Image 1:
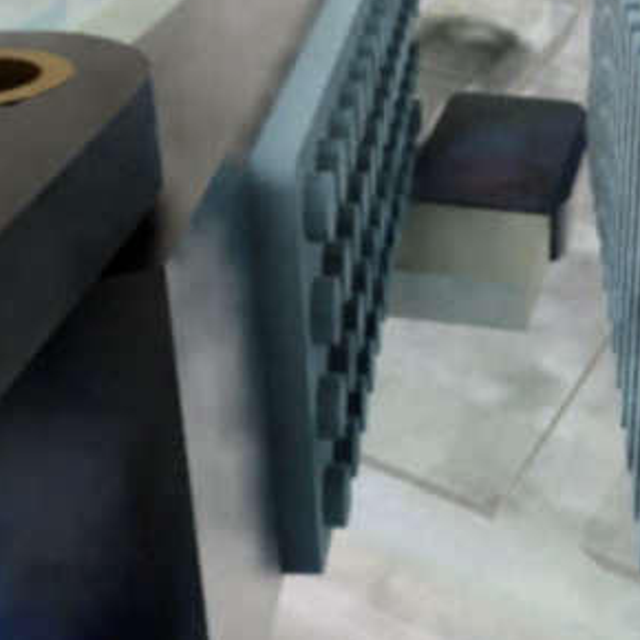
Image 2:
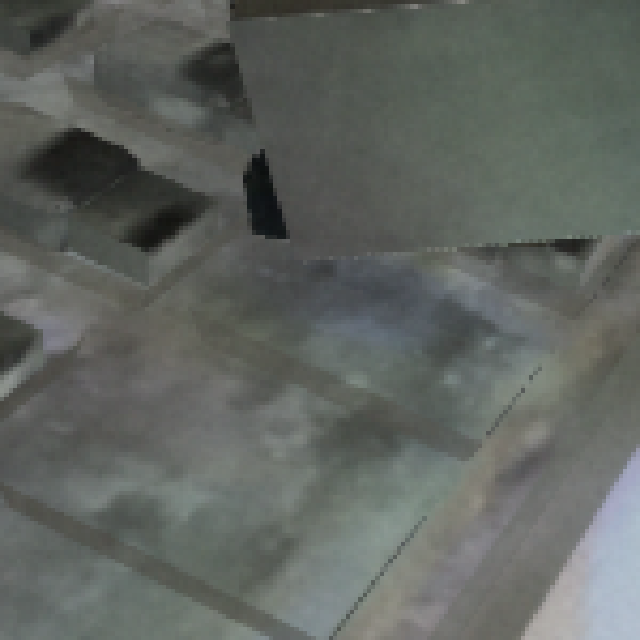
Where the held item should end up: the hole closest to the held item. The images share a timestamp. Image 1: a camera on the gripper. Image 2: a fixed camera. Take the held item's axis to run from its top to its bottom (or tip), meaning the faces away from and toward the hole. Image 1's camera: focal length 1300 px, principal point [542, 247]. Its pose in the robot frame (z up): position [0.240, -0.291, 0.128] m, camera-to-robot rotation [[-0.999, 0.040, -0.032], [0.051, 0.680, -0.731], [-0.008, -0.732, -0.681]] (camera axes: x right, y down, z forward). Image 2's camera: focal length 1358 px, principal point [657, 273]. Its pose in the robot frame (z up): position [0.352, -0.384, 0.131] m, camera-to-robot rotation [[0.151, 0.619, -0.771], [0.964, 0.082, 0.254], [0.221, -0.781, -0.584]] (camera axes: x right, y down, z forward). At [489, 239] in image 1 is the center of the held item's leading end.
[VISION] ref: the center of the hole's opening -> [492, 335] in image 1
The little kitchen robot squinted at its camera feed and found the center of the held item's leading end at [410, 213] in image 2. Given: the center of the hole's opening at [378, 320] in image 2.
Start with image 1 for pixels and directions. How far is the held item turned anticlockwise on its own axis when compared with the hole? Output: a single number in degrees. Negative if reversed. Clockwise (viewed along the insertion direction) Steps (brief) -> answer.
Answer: Across its bottom, its midline runs from [408, 231] to [571, 248]
Matched to the hole, that would run from [418, 218] to [563, 261]
So it's rolled about 17° anticlockwise
Answer: 17
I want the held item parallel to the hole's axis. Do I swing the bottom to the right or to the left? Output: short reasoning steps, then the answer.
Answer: Bottom at [489, 239]
10 mm back along its center line: [488, 137]
If it were straight, that would be at [485, 149]
The difference has a component of 3.9 px to the right
At about 12.22 px/mm, that's 3.9 / 12.22 = 0.3 mm
Its top leans asin(0.3 / 10) = 2° that way, so its bottom points to the left
Answer: right
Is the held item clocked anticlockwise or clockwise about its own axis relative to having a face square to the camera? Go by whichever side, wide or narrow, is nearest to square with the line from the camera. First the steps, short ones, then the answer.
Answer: Across its bottom, its midline runs from [408, 231] to [571, 248]
Square to the camera, that would run from [406, 240] to [572, 238]
So it's rolled about 12° clockwise
Answer: clockwise
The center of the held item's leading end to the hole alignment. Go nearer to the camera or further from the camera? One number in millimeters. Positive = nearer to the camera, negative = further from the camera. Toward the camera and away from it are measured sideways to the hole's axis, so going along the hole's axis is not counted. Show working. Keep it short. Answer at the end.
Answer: Image 1: bottom at [489, 239], hole at [492, 335]
Image 2: bottom at [410, 213], hole at [378, 320]
Let g be the gap along the axis, d the offset away from image 1's camera, and s the offset to the right in image 1
s ≈ 0.2 mm
In image 1 it looks 8.3 mm out along the axis: 0.69 g + 0.73 d = 8.3
In image 2 it looks 1.7 mm across the axis (right is positive): -1.0 d - 0.09 s = 1.7
Solving: g = 13.8 mm, d = -1.7 mm
Answer: -1.7
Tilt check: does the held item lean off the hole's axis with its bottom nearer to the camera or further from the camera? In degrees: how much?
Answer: 10° nearer
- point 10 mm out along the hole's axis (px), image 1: [488, 258]
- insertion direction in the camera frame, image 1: [0.01, 0.73, 0.68]
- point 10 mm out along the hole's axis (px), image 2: [388, 245]
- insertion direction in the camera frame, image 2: [-0.22, 0.78, 0.58]
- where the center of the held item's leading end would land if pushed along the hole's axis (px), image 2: [395, 320]
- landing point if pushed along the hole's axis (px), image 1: [494, 348]
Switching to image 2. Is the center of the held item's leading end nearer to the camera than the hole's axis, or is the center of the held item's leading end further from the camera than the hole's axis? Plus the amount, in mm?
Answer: 0.4 mm further
